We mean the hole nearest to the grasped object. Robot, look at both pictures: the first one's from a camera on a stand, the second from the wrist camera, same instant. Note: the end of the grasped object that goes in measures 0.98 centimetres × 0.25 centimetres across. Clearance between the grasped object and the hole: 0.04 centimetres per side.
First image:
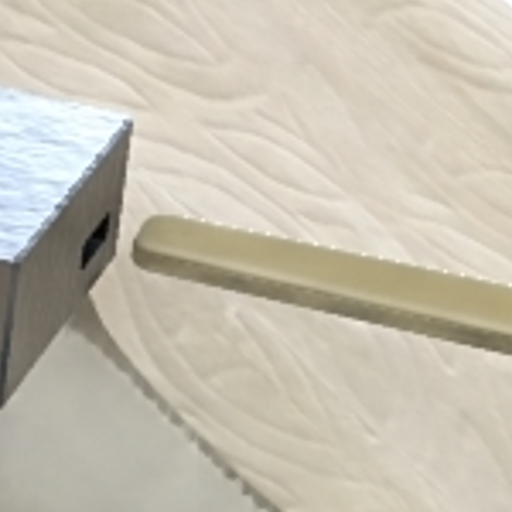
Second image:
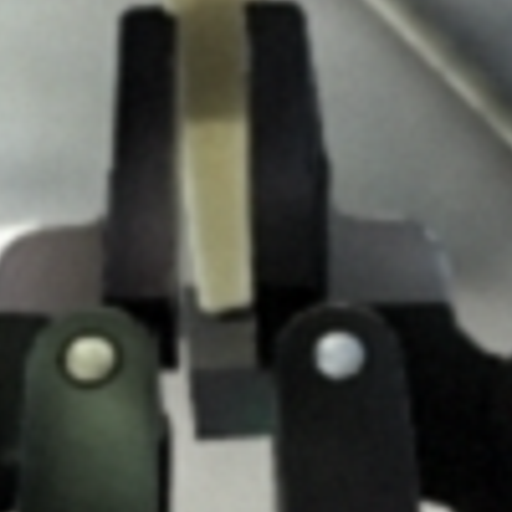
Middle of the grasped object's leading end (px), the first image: [137, 237]
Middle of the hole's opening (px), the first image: [95, 241]
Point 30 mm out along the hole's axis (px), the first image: [376, 303]
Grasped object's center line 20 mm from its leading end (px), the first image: [323, 278]
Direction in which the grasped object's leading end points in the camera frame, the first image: [-0.96, -0.21, 0.17]
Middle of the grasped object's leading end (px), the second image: [226, 303]
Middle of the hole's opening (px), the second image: [247, 311]
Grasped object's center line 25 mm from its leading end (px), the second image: [224, 231]
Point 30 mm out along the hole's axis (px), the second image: [247, 226]
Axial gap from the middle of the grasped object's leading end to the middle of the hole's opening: 3.6 mm
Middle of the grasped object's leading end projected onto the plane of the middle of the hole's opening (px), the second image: [227, 312]
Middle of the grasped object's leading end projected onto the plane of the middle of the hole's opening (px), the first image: [104, 229]
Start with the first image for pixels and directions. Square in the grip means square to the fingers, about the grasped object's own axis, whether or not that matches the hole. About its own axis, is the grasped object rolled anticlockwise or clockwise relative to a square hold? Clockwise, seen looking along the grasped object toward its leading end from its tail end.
Anticlockwise
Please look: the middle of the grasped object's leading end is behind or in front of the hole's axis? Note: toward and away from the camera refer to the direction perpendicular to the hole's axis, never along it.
Behind
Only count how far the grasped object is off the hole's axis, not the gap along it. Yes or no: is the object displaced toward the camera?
No
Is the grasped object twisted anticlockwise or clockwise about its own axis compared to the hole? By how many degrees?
Anticlockwise, 8°
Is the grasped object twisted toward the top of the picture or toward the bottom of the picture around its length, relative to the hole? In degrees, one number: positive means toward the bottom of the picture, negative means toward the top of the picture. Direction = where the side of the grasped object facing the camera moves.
8
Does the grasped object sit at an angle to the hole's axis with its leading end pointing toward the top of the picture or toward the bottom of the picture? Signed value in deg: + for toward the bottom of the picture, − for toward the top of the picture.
0
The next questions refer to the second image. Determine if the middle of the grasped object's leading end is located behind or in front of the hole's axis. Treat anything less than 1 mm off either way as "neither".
neither
